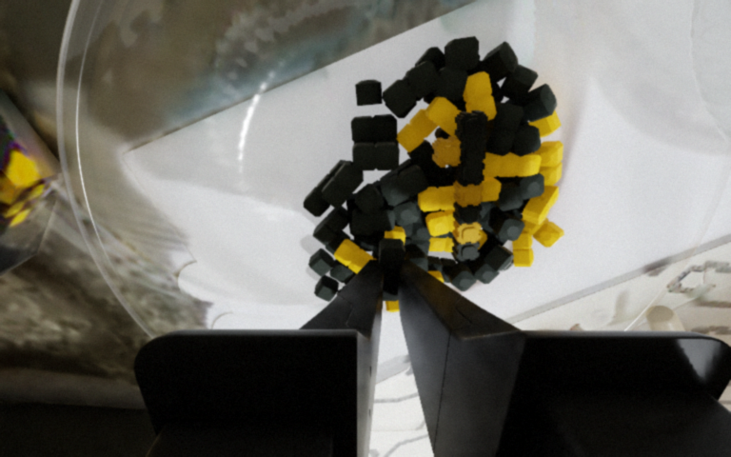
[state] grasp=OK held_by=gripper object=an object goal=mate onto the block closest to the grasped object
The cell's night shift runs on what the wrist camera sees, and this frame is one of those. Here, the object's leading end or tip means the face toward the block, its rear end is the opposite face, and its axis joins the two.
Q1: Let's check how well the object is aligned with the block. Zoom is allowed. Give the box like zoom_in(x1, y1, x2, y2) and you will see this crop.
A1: zoom_in(350, 210, 450, 310)
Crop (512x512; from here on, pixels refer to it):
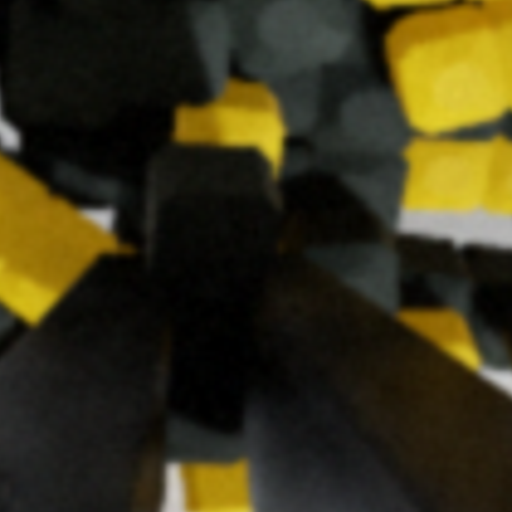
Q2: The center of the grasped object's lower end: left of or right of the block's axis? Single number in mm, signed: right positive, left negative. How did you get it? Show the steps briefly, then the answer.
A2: Leading end at (199, 280), block at (225, 200)
Gap along the axis ≈ 7.0 mm
Pushed straight on, it lands at (190, 231)
Its miss has a component of 39.6 px left
Scale that way ≈ 13.21 px/mm
Offset = 39.6 / 13.21 = 3.0 mm
Answer: -3.0
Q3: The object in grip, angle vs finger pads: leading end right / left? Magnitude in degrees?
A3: 0°
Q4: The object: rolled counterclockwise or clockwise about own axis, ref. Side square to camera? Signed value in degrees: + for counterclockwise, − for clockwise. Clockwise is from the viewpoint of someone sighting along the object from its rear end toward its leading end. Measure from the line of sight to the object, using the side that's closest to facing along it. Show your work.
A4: Across its leading end, its midline runs from (140, 278) to (257, 283)
Square to the camera, that would run from (140, 287) to (257, 274)
So it's rolled about 11° clockwise
Answer: -11
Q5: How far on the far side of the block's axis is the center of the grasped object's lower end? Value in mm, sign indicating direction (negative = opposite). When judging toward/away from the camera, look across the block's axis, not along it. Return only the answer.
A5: 2.1
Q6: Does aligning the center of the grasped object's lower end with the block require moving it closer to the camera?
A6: Yes
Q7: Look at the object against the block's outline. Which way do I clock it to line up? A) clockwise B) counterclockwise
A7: A
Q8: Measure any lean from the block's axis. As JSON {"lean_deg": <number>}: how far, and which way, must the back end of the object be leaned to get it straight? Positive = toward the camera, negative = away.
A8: {"lean_deg": 4}
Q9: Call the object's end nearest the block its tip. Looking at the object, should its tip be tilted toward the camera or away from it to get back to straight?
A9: away
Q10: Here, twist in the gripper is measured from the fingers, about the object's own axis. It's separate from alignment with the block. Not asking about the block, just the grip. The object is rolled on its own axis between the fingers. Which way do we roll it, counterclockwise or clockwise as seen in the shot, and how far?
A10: Counterclockwise, 2°
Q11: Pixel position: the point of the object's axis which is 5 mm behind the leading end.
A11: (204, 323)
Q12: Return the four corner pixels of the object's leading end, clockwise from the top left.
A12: (152, 140), (275, 145), (241, 407), (129, 403)
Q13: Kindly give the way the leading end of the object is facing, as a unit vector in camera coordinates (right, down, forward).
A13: [-0.01, -0.49, 0.87]
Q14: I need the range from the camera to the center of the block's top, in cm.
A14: 11.9 cm
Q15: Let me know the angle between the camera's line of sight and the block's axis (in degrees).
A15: 30°
